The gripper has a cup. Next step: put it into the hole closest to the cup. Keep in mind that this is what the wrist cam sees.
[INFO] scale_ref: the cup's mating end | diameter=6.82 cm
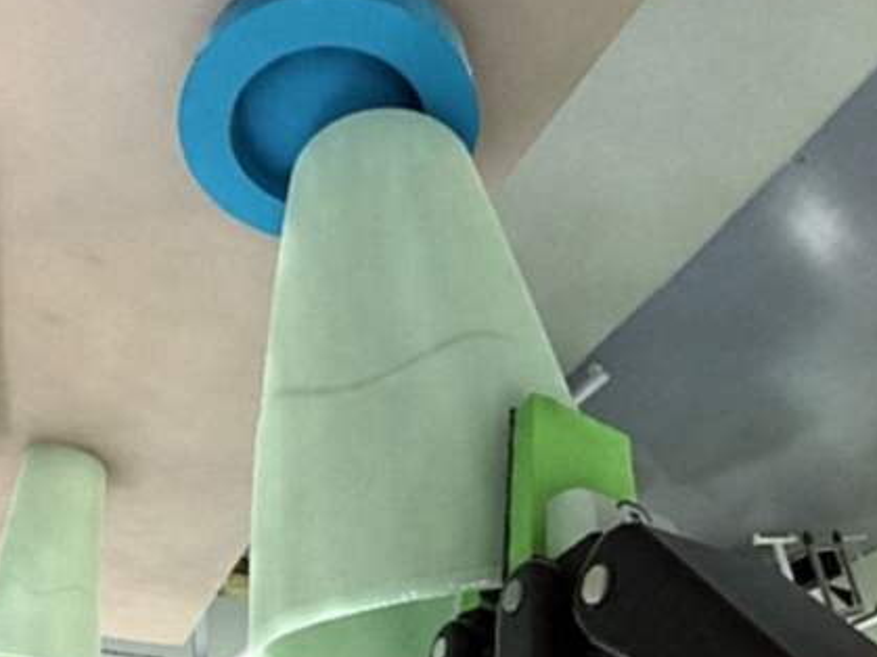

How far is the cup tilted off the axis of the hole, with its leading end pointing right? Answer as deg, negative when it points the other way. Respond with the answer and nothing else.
-2

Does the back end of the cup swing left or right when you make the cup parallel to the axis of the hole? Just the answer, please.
Left

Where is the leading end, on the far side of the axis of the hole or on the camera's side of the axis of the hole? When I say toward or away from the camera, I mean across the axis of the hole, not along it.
Far side

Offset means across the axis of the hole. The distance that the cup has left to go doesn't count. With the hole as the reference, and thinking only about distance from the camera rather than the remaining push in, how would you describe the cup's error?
Further from the camera than the target

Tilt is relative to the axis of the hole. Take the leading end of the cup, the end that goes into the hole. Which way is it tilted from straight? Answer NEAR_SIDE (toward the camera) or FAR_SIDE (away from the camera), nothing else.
FAR_SIDE

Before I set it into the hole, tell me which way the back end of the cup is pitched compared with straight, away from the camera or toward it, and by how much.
Toward the camera by 2°
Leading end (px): (382, 184)
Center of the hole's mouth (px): (327, 135)
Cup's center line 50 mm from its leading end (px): (394, 281)
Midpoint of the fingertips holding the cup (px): (546, 443)
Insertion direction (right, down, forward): [-0.14, -0.79, 0.60]
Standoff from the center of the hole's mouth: 3.1 mm
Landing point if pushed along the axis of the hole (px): (382, 179)
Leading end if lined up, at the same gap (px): (327, 140)
